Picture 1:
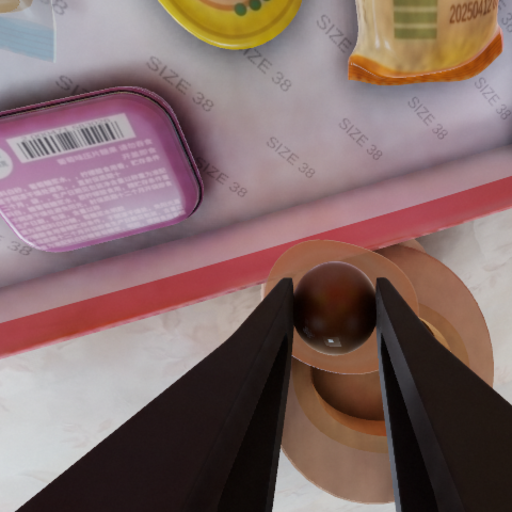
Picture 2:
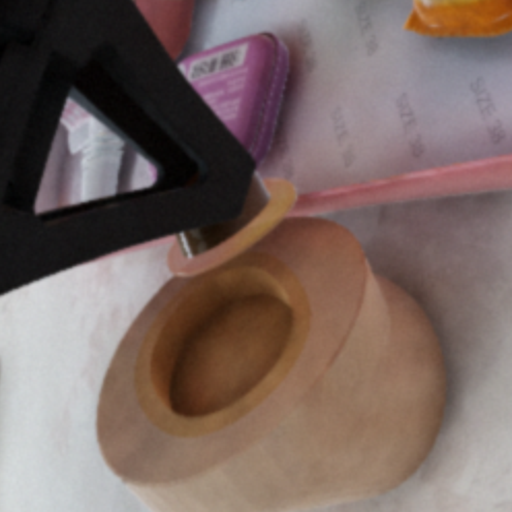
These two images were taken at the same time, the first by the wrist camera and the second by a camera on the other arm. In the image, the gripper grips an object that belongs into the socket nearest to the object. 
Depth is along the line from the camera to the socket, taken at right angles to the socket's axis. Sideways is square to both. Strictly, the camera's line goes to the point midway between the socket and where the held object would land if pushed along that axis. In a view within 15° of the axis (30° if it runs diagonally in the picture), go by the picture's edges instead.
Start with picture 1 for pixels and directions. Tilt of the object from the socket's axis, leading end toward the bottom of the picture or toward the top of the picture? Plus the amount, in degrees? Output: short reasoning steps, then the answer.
Leading end at [340, 301]
10 mm back along its center line: [340, 303]
If it were straight, that would be at [347, 307]
The difference has a component of 4.0 px toward the top of the picture
At about 3.56 px/mm, that's 4.0 / 3.56 = 1.1 mm
Its back end leans asin(1.1 / 10) = 6° that way, so its leading end points toward the bottom of the picture
Final answer: Down, 6°
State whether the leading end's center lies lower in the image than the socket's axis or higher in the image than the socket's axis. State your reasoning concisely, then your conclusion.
Leading end at [340, 301], socket at [384, 366]
Gap along the axis ≈ 10.4 mm
Pushed straight in, it lands at [335, 296]
Its miss has a component of 72.1 px toward the top of the picture
Scale that way ≈ 3.06 px/mm
Offset = 72.1 / 3.06 = 23.6 mm
Final answer: Higher
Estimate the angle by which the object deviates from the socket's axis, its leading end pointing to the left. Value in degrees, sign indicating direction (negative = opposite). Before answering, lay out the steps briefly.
Leading end at [340, 301]
10 mm back along its center line: [340, 303]
If it were straight, that would be at [347, 307]
The difference has a component of 6.4 px to the left
At about 3.32 px/mm, that's 6.4 / 3.32 = 1.9 mm
Its back end leans asin(1.9 / 10) = 11° that way, so its leading end points to the right
Final answer: -11
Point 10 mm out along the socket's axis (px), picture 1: [394, 376]
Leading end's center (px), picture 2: [233, 224]
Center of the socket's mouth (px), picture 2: [220, 335]
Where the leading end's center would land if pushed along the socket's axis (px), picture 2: [248, 253]
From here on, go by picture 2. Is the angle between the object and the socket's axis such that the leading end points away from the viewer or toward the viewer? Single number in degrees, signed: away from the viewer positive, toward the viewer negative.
-13
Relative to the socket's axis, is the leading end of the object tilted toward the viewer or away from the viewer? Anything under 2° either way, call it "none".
Toward
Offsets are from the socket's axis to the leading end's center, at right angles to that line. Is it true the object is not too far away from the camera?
No
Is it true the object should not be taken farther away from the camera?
Yes
